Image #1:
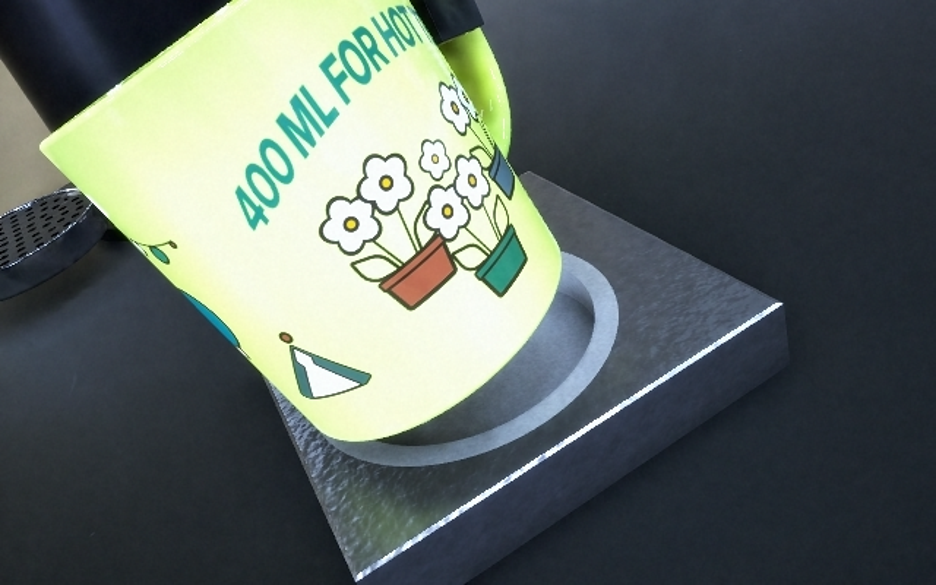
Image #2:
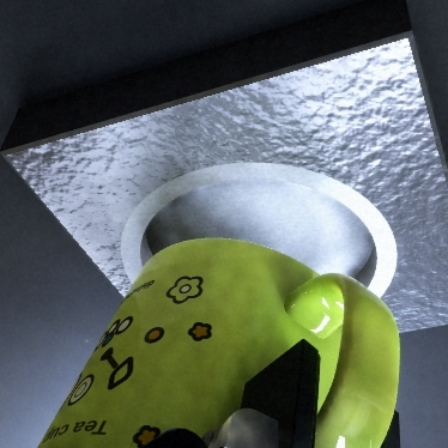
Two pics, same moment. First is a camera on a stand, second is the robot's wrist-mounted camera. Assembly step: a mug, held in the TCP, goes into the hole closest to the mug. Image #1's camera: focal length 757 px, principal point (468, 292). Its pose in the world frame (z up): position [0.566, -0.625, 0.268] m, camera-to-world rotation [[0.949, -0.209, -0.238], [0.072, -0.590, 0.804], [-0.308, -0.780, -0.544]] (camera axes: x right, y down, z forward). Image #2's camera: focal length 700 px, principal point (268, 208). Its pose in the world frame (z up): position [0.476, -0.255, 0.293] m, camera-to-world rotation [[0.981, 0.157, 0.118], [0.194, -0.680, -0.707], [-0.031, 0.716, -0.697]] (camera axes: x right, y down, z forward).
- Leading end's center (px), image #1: (431, 325)
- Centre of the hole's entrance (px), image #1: (458, 339)
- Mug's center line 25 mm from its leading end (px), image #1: (380, 259)
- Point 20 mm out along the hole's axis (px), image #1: (436, 288)
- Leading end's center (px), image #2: (246, 322)
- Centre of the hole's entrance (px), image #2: (258, 264)
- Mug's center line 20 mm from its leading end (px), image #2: (229, 368)
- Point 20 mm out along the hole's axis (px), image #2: (255, 309)
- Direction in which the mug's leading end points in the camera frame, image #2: [0.26, -0.64, 0.72]
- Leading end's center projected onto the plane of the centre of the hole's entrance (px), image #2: (249, 285)
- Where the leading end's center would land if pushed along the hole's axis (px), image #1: (451, 368)
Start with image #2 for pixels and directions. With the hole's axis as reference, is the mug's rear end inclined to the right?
No
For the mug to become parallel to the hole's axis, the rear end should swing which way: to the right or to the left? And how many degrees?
14° right
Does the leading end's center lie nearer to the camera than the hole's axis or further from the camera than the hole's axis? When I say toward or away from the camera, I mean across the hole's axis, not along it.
Further
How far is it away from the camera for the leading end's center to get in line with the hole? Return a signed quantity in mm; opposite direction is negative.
-13
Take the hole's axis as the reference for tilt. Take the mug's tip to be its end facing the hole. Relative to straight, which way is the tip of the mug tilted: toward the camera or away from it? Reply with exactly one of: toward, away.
away
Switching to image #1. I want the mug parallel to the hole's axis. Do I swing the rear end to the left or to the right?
Right
